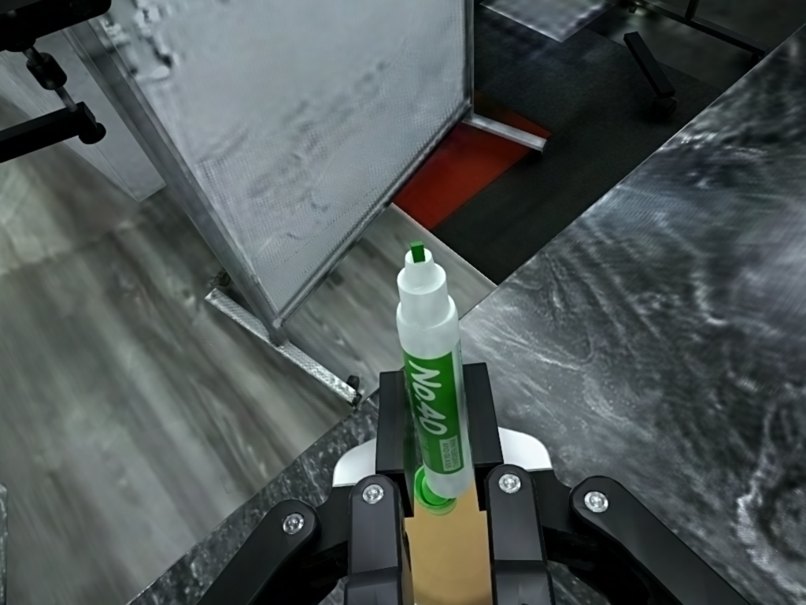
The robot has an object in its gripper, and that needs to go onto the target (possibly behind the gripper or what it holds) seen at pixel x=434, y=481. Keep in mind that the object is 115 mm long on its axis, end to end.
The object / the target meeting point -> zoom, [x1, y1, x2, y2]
[400, 430, 500, 530]
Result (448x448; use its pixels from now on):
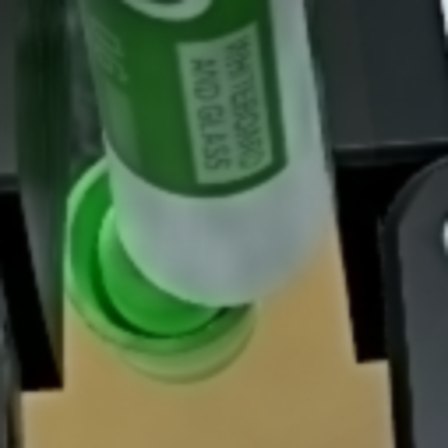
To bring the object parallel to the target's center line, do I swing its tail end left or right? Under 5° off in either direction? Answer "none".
none
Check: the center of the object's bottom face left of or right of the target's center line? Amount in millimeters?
5.8 mm right
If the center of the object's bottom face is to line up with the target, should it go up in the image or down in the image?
Down
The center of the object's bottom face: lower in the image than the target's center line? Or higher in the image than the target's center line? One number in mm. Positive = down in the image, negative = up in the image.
-0.8
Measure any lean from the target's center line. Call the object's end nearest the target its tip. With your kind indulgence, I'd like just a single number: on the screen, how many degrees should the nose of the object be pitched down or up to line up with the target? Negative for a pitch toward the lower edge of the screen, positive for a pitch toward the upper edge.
+13°
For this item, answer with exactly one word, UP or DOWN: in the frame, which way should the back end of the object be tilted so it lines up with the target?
DOWN
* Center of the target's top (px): [156, 227]
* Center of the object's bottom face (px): [222, 206]
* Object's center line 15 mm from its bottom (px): [209, 117]
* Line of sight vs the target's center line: 14°
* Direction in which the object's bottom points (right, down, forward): [0.13, 0.70, 0.70]
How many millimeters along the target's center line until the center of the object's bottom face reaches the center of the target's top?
Hard to tell when looking along the axis: probably 0 to 10 mm. A look from the side would help.
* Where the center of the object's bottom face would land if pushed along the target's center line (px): [224, 216]
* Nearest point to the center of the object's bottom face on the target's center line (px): [154, 217]
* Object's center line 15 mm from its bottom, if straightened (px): [213, 158]
